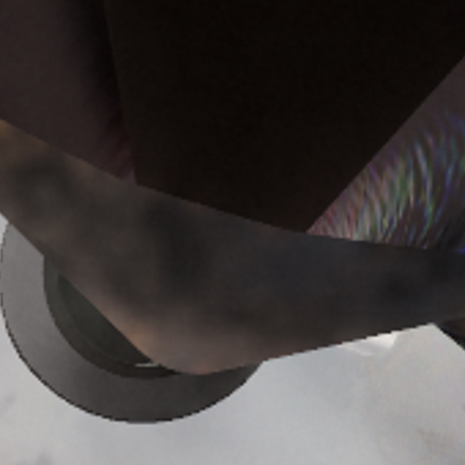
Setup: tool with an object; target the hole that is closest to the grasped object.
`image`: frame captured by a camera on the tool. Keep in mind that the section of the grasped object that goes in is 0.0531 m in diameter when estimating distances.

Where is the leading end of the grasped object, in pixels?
x=200, y=281

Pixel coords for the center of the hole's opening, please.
x=149, y=268

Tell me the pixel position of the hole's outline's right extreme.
x=241, y=270

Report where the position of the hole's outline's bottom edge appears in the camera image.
x=146, y=365

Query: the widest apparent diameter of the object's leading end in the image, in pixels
180 px

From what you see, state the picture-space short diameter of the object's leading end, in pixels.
173 px

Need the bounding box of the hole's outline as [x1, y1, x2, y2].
[56, 177, 240, 365]

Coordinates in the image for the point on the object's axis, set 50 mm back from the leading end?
x=206, y=260

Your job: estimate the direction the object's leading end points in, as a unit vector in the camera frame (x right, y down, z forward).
[-0.09, 0.29, 0.95]

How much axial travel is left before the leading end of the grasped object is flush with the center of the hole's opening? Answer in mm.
Unclear when looking along the axis: roughly 0 to 27 mm. A look from the side would help.

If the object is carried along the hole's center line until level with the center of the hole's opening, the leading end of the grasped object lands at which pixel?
x=198, y=282

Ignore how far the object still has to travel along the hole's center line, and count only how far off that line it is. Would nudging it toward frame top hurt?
No

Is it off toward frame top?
No

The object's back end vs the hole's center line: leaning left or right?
Left

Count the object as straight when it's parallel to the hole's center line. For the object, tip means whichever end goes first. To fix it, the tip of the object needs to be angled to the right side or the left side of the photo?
It needs to be angled to the left side.

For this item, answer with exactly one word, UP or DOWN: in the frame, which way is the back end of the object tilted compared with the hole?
UP

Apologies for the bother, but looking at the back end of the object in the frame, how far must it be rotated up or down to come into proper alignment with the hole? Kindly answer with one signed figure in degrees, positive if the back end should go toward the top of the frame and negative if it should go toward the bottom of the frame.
-2°
